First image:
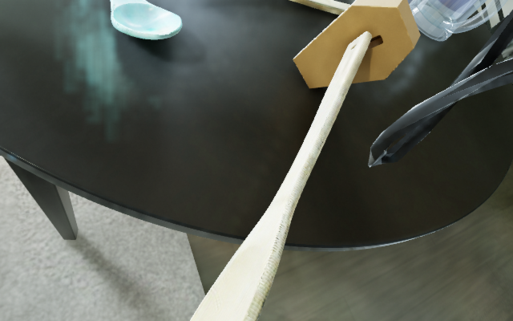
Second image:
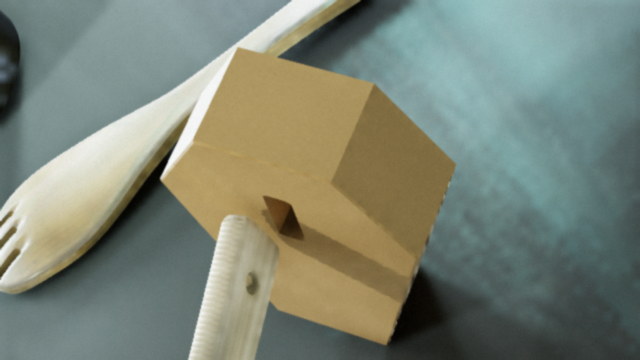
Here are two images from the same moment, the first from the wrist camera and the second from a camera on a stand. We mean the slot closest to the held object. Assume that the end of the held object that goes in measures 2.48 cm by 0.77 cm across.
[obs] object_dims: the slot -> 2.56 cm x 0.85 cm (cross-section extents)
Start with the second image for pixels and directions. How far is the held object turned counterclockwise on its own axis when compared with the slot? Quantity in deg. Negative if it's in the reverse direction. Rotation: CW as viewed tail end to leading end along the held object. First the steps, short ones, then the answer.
Across its leading end, its midline runs from x=243, y=227 to x=265, y=228
Matched to the slot, that would run from x=242, y=225 to x=266, y=229
So it's rolled about 13° counterclockwise
Answer: 13

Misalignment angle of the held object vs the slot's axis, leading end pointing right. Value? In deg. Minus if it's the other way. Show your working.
Leading end at x=254, y=227
30 mm back along its center line: x=227, y=329
If it were straight, that would be at x=211, y=324
The difference has a component of 16.6 px right
At about 3.72 px/mm, that's 16.6 / 3.72 = 4.5 mm
Its tail end leans asin(4.5 / 30) = 9° that way, so its leading end points left
Answer: -9

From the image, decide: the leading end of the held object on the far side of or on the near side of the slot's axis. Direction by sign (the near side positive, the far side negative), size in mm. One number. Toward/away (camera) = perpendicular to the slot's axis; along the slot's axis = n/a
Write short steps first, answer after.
The second image: leading end at x=254, y=227, slot at x=284, y=219
The first image: leading end at x=360, y=39, slot at x=369, y=44
Let g be the gap along the axis, d the offset away from the second image's camera, and s the offset to the right in the second image
s ≈ -6.6 mm
In the second image it looks 5.6 mm out along the axis: 0.94 g + 0.34 d = 5.6
In the first image it looks -9.1 mm across the axis (right is positive): -0.79 d + 0.61 s = -9.1
Solving: g = 3.6 mm, d = 6.4 mm
Answer: -6.4

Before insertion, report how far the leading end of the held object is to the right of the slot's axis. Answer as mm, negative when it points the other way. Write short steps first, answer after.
Leading end at x=254, y=227, slot at x=284, y=219
Gap along the axis ≈ 3.7 mm
Pushed straight in, it lands at x=259, y=216
Its miss has a component of 23.8 px left
Scale that way ≈ 3.63 px/mm
Offset = 23.8 / 3.63 = 6.6 mm
Answer: -6.6

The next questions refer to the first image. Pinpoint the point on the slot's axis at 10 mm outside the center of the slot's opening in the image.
x=365, y=48

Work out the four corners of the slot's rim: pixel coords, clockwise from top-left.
x=354, y=46, x=380, y=34, x=384, y=42, x=358, y=53

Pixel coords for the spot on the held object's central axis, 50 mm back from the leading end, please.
x=344, y=71

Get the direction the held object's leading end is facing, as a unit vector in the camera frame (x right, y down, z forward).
[0.45, -0.75, 0.49]

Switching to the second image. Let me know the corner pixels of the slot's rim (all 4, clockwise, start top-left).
x=261, y=194, x=290, y=202, x=306, y=242, x=279, y=234

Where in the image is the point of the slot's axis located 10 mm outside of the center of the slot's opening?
x=270, y=250

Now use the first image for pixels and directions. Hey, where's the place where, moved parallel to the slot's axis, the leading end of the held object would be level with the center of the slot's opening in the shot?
x=361, y=38
